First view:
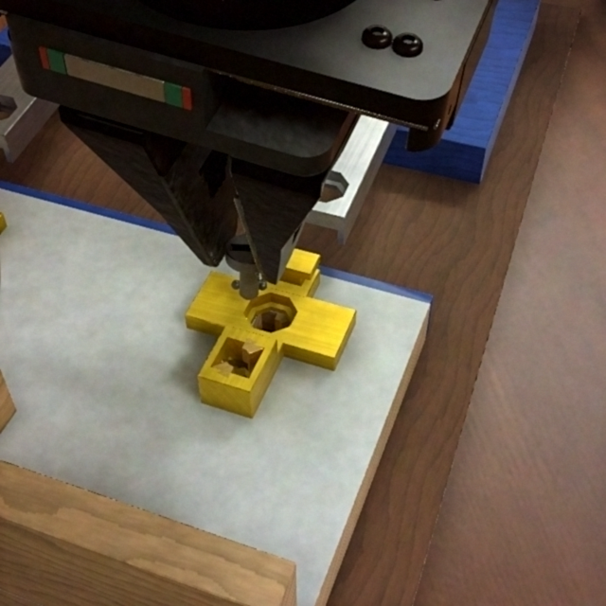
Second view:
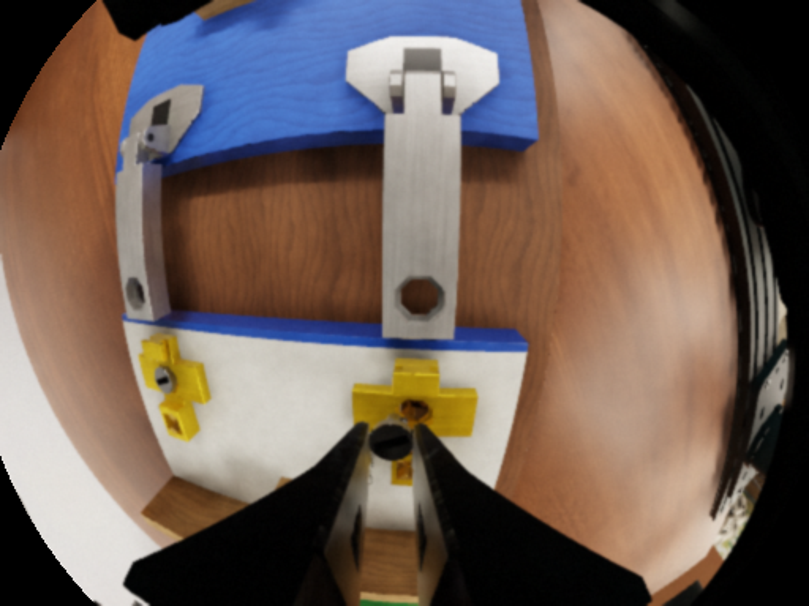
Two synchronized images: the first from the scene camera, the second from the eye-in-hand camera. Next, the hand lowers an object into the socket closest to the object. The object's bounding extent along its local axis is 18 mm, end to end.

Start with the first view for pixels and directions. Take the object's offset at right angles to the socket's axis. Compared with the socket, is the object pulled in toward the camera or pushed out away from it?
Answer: Pushed out
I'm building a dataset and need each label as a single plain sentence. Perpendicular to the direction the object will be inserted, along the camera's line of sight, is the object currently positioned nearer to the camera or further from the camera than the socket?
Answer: It is positioned further from the camera.
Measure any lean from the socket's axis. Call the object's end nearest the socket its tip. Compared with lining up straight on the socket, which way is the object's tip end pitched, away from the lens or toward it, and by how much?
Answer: Toward the lens, 7.4°
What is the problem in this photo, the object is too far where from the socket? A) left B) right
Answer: A
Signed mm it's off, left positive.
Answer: 6.2 mm
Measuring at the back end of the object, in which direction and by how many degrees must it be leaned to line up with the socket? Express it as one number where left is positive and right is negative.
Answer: +4.5°
